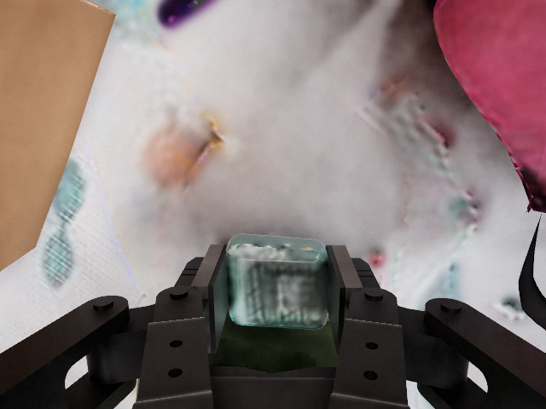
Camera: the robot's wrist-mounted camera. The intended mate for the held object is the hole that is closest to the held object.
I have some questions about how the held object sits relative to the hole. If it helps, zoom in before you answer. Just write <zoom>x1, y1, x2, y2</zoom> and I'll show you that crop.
<zoom>110, 159, 360, 409</zoom>
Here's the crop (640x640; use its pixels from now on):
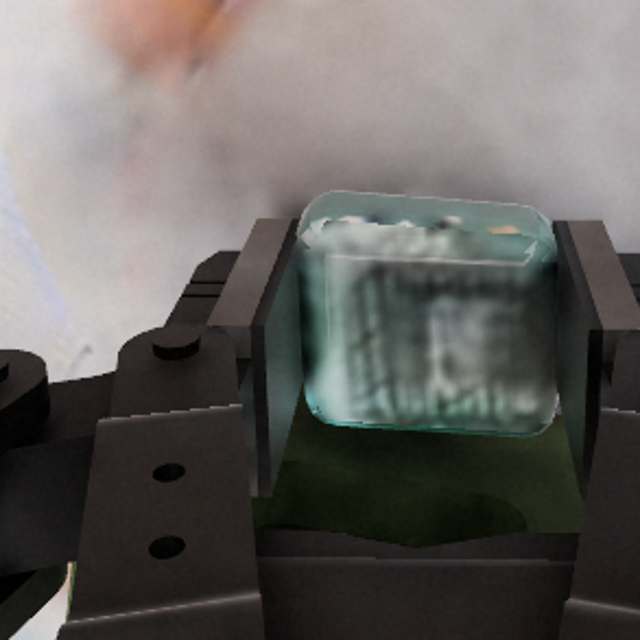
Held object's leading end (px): [429, 413]
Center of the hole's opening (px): [389, 517]
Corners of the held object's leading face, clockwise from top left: [321, 382], [538, 396], [546, 446], [310, 431]
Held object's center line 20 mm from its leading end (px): [437, 286]
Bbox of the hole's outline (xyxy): [244, 460, 528, 581]
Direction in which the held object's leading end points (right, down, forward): [-0.06, 0.96, 0.26]
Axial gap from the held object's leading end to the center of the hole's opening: 6.8 mm
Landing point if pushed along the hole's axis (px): [421, 453]
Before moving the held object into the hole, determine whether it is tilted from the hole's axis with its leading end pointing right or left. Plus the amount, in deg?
7° right
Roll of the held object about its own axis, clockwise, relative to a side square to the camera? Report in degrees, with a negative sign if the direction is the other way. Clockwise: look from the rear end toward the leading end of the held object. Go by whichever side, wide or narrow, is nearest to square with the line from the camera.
-1
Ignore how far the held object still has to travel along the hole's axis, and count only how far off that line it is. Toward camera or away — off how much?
16.5 mm away from the camera.
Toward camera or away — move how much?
16.5 mm toward the camera.
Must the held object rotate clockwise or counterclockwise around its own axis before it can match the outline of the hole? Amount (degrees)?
1° clockwise
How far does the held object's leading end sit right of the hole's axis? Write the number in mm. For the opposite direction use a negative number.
+2.6
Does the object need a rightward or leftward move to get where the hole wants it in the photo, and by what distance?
Leftward, 2.6 mm
